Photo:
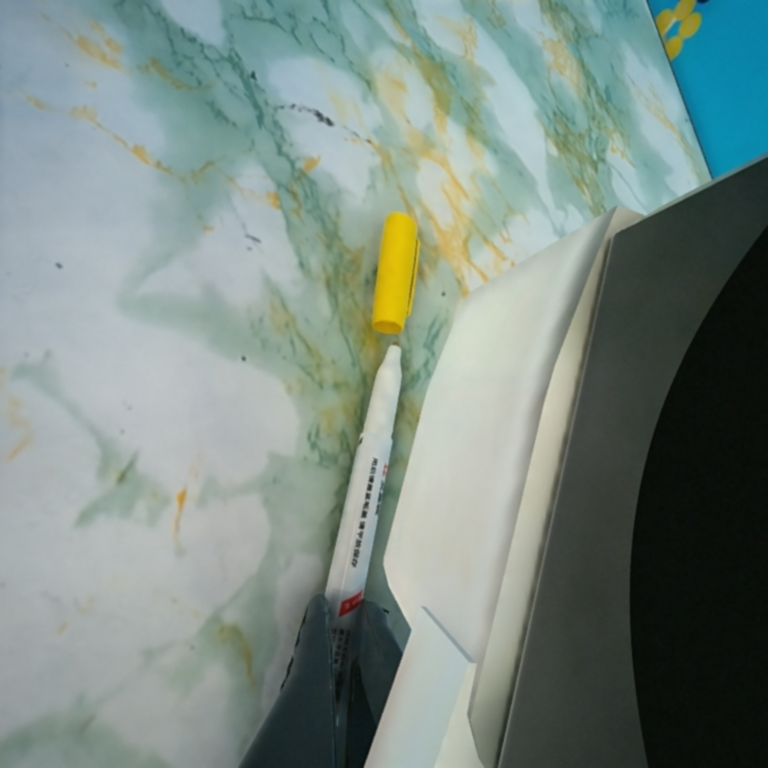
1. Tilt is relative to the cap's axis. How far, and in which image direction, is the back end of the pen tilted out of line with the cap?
4° to the left

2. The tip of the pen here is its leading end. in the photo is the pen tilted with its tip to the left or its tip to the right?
right

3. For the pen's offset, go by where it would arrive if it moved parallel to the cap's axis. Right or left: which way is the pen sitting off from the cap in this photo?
right

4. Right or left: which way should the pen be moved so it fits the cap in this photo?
left

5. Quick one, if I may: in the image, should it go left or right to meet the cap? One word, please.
left
